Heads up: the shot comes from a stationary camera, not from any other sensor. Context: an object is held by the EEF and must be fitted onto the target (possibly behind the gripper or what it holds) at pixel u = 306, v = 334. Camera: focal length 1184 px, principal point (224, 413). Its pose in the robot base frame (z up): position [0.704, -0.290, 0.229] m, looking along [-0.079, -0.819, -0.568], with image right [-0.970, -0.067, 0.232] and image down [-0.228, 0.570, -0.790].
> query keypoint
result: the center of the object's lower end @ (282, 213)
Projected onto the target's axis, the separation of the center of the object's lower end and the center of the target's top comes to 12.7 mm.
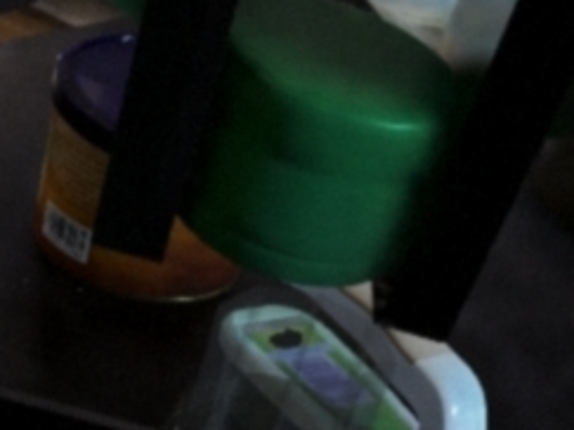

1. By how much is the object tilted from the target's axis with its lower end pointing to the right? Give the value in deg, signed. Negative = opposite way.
-4
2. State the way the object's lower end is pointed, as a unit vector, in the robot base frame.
[0.05, -0.10, -0.99]
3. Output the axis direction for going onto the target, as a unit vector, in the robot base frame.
[0.00, 0.00, -1.00]
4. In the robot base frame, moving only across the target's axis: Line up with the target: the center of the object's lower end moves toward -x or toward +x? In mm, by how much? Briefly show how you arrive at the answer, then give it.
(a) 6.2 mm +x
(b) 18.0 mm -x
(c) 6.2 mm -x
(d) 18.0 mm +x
Move to the right ≈ 6.3 mm, along [-0.99, 0.12, 0.00]
Move further from the camera ≈ -0.4 mm, along [-0.12, -0.99, 0.00]
x: 6.3 × -0.99 + -0.4 × -0.12 = -6.2 mm
Final answer: c
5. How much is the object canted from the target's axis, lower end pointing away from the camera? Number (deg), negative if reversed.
+5
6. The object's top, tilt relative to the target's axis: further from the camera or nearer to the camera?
Nearer
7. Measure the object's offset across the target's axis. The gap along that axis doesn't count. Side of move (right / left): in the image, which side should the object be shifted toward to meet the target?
Right
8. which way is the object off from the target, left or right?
left
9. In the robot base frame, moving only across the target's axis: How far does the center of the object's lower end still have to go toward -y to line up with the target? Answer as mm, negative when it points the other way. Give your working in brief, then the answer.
Move to the right ≈ 6.3 mm, along [-0.99, 0.12, 0.00]
Move further from the camera ≈ -0.4 mm, along [-0.12, -0.99, 0.00]
y: 6.3 × 0.12 + -0.4 × -0.99 = 1.2 mm
Final answer: -1.2
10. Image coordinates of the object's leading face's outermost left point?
(168, 171)
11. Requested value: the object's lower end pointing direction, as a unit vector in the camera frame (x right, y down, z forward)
[-0.27, 0.72, 0.64]
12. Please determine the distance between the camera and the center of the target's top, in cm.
13.0 cm
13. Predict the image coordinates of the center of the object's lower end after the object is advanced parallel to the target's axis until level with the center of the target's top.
(252, 315)
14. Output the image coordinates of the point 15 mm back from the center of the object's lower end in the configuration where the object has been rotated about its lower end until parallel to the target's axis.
(323, 75)
